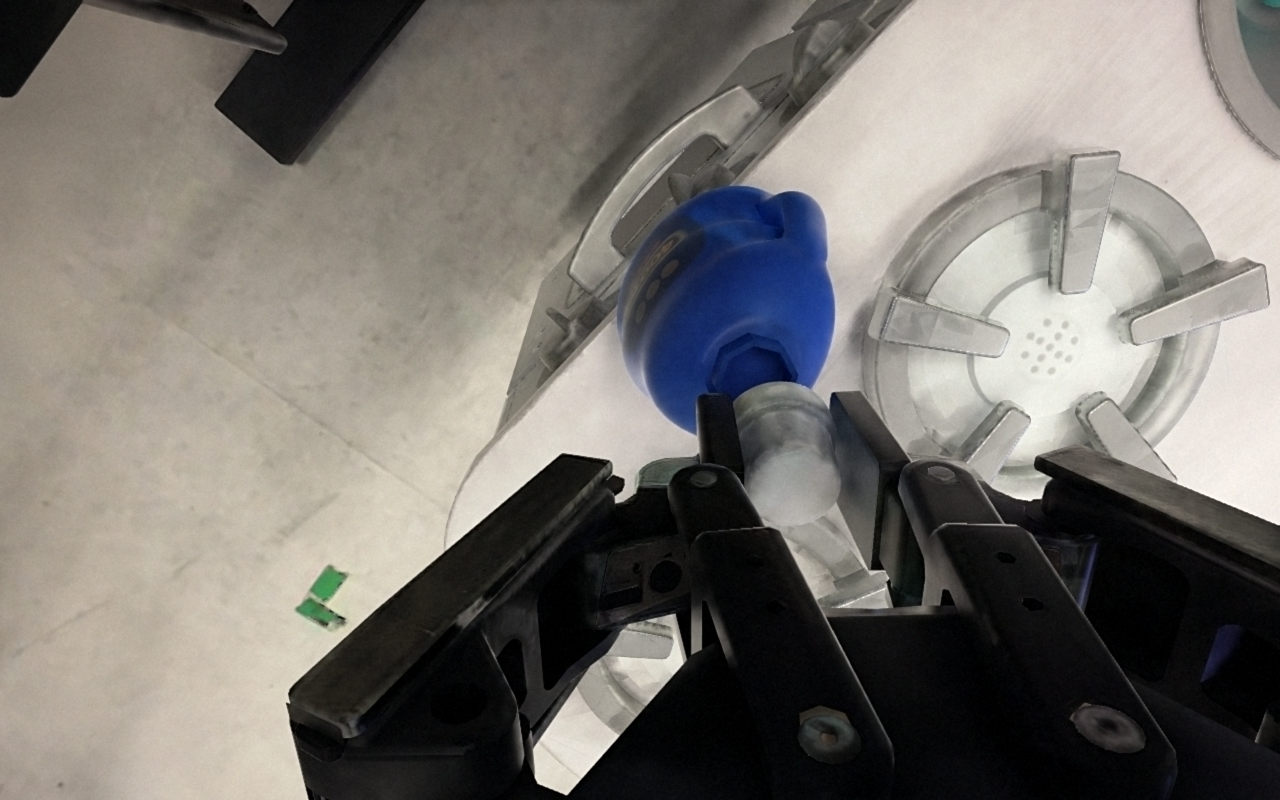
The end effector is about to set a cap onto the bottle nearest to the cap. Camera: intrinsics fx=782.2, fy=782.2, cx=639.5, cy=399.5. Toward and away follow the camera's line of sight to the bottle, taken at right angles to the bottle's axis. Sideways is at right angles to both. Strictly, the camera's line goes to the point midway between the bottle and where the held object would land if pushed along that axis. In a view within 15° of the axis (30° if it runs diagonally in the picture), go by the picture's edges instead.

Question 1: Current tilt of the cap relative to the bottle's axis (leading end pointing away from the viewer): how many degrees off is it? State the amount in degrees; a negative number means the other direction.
-5

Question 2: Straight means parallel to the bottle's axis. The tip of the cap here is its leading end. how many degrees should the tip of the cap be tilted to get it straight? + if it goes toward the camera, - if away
-5°

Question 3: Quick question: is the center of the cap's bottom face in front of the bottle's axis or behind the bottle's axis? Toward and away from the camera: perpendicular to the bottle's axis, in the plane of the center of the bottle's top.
behind

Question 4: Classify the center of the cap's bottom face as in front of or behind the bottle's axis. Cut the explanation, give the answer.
behind

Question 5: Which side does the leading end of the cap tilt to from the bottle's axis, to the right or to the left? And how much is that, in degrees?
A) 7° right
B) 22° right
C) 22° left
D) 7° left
A
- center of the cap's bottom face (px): (775, 429)
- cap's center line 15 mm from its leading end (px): (786, 465)
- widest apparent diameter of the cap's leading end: 112 px
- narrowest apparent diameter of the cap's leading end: 94 px
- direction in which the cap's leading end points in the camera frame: [0.00, -0.47, 0.88]
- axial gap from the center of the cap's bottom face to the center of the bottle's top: 10.3 mm
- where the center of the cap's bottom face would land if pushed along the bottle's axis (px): (766, 412)
